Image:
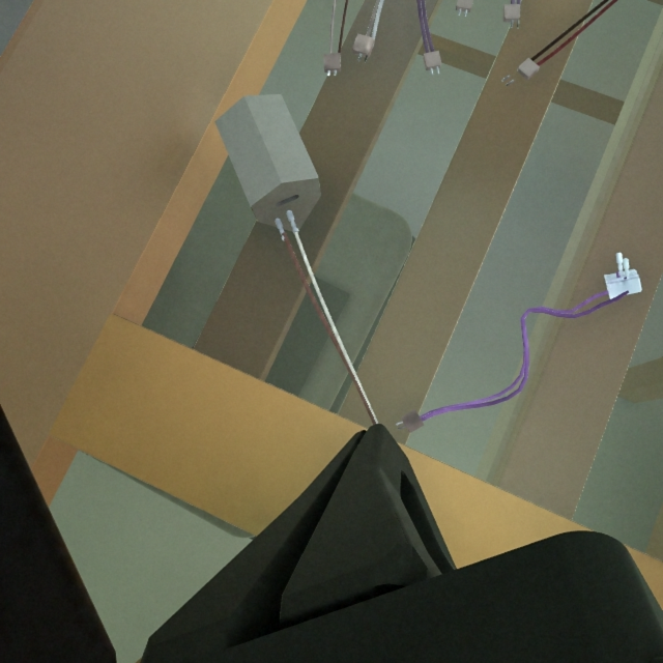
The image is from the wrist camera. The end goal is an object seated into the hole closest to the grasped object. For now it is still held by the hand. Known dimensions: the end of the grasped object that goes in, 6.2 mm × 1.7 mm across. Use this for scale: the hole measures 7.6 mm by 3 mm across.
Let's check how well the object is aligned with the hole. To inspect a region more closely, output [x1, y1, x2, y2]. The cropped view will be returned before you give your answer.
[210, 150, 360, 300]
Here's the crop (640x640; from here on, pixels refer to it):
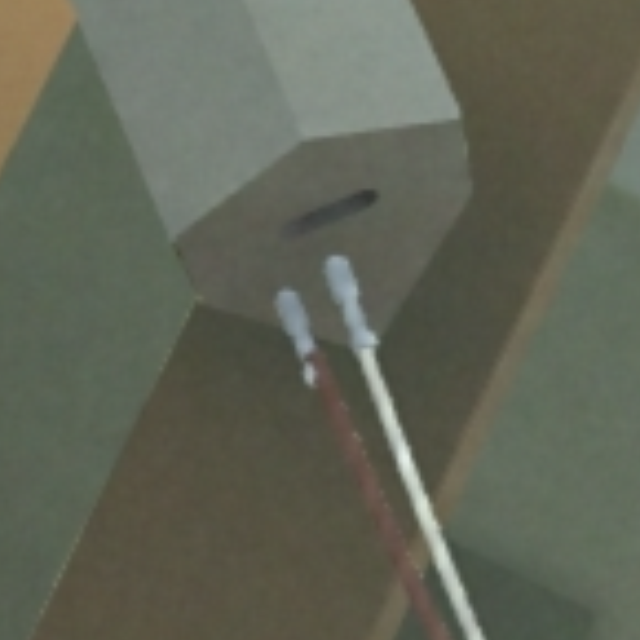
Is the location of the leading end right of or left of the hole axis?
left
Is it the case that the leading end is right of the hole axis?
no
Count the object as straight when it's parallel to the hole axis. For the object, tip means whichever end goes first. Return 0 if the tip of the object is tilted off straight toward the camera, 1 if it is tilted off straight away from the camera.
1
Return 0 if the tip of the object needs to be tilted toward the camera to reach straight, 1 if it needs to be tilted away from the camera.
0
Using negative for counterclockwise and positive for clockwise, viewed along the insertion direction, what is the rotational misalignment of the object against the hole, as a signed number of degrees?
-31°
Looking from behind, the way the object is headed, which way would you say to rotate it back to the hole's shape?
Clockwise.
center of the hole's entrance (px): [328, 214]
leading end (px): [307, 274]
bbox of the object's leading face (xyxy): [273, 249, 341, 300]
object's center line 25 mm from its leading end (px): [438, 583]
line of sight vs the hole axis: 66°
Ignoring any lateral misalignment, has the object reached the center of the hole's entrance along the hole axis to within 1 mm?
no
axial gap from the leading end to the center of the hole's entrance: 0.0035 m
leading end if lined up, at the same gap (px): [347, 258]
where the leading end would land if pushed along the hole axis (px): [288, 231]
